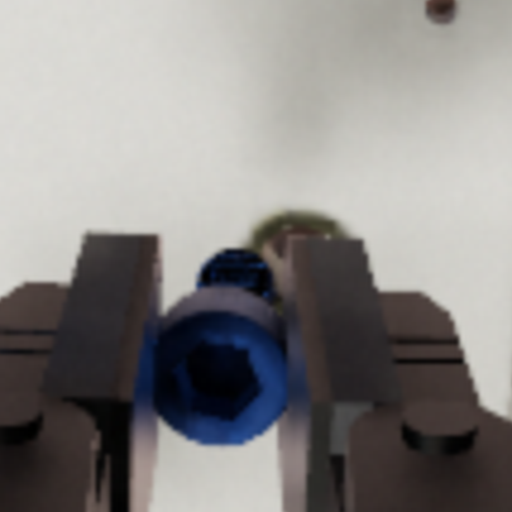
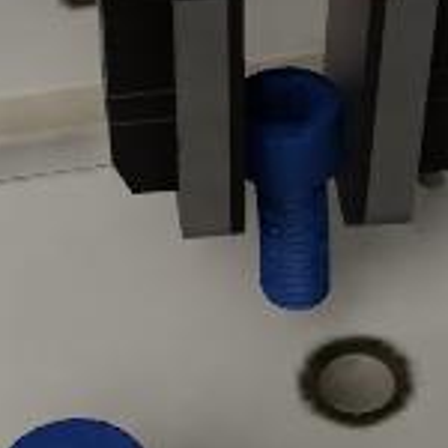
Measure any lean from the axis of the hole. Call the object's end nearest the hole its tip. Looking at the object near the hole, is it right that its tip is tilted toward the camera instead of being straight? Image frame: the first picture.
No
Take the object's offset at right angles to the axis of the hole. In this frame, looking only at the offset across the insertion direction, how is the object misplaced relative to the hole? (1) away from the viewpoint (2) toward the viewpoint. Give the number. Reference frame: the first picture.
2
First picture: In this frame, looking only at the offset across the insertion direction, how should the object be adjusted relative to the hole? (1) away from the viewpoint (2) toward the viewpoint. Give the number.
1
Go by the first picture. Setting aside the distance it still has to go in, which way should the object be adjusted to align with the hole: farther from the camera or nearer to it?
Farther
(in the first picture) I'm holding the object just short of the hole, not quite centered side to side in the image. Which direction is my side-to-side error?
Leftward.
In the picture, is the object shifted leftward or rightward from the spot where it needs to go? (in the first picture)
It's shifted leftward.
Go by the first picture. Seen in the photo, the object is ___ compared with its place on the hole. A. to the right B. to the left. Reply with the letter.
B
